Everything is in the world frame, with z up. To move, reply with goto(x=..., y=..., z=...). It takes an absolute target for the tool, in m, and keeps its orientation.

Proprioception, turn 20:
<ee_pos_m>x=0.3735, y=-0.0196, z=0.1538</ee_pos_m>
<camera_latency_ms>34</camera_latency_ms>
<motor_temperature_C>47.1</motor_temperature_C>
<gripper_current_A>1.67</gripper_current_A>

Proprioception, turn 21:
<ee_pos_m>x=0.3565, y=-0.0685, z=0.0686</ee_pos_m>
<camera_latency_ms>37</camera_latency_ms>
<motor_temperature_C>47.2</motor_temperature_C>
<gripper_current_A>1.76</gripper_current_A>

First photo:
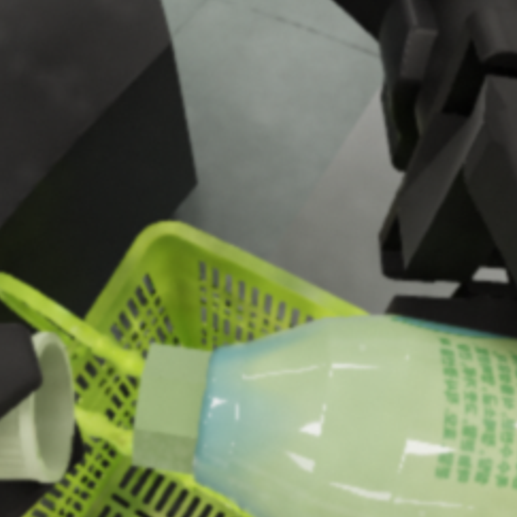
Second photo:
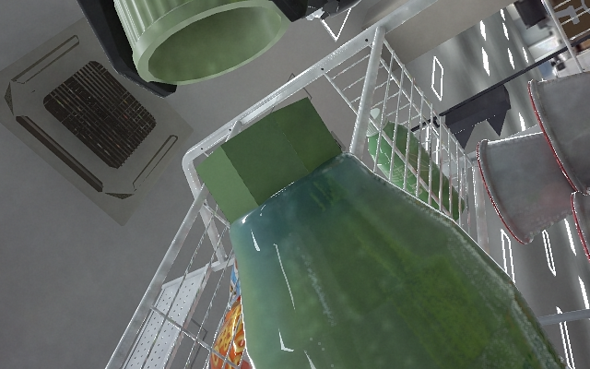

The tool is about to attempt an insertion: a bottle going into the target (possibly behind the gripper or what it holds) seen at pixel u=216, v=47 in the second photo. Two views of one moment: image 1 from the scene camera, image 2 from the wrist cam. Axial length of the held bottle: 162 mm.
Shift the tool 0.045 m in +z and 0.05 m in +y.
goto(x=0.3565, y=-0.0185, z=0.1136)

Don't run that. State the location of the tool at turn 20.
x=0.3735, y=-0.0196, z=0.1538
